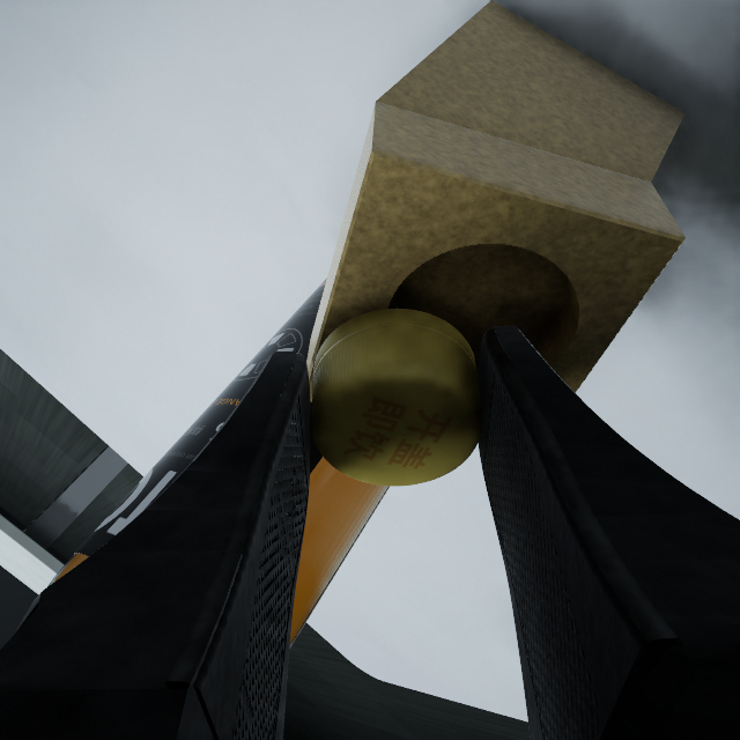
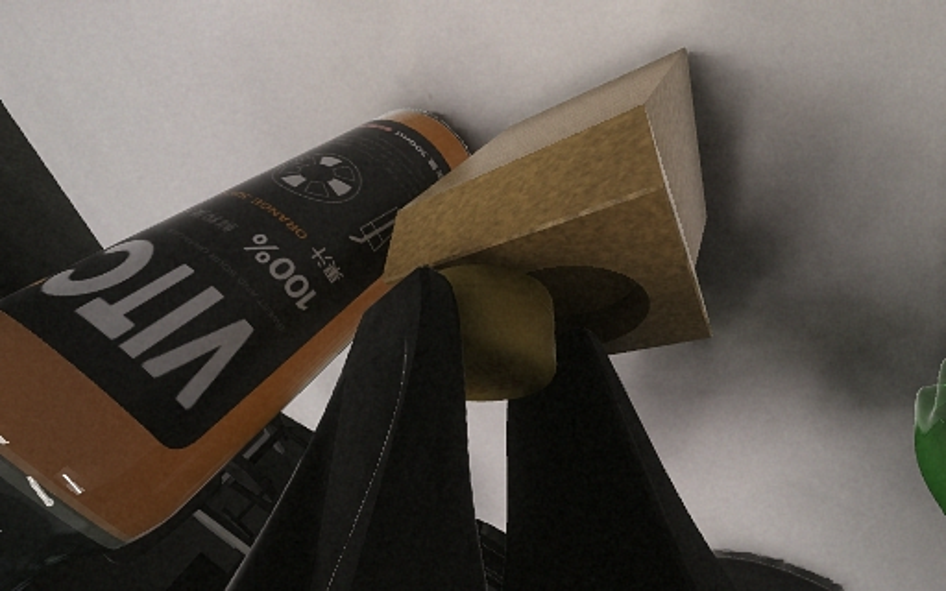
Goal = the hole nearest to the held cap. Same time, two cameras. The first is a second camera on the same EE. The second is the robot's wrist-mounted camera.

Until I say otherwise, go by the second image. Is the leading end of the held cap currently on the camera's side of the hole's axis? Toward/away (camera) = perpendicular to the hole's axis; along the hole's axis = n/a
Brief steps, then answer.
The second image: leading end at (479, 307), hole at (565, 313)
The first image: leading end at (394, 373), hole at (480, 326)
Let g be the gap along the axis, d the offset away from the second image's camera, and s the offset to the right in the second image
s ≈ -18.7 mm
In the second image it looks -2.3 mm out along the axis: 0.86 g + 0.51 d + 0.06 s = -2.3
In the first image it looks -17.6 mm across the axis (right is positive): 0.58 d + 0.82 s = -17.6
Solving: g = 0.9 mm, d = -3.9 mm
Final answer: Yes

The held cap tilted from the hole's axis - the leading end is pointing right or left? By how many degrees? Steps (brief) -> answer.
Leading end at (479, 307)
10 mm back along its center line: (478, 349)
If it were straight, that would be at (476, 349)
The difference has a component of 2.3 px right
At about 4.88 px/mm, that's 2.3 / 4.88 = 0.5 mm
Its tail end leans asin(0.5 / 10) = 3° that way, so its leading end points left
Final answer: Left, 3°

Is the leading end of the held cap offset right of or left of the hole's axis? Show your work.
Leading end at (479, 307), hole at (565, 313)
Gap along the axis ≈ 1.0 mm
Pushed straight in, it lands at (479, 303)
Its miss has a component of 85.7 px left
Scale that way ≈ 4.59 px/mm
Offset = 85.7 / 4.59 = 18.7 mm
Final answer: Left
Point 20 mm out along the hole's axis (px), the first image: (492, 405)
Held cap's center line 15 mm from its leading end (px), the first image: (397, 429)
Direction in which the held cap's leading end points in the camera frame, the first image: [0.00, -0.66, 0.75]
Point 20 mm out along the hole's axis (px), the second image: (570, 401)
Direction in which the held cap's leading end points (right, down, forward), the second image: [0.02, -0.84, 0.54]
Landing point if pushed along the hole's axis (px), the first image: (394, 369)

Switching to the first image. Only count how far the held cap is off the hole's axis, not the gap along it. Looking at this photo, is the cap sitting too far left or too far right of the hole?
It's sitting too far left.

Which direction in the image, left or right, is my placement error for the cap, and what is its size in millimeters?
Left, 16.6 mm
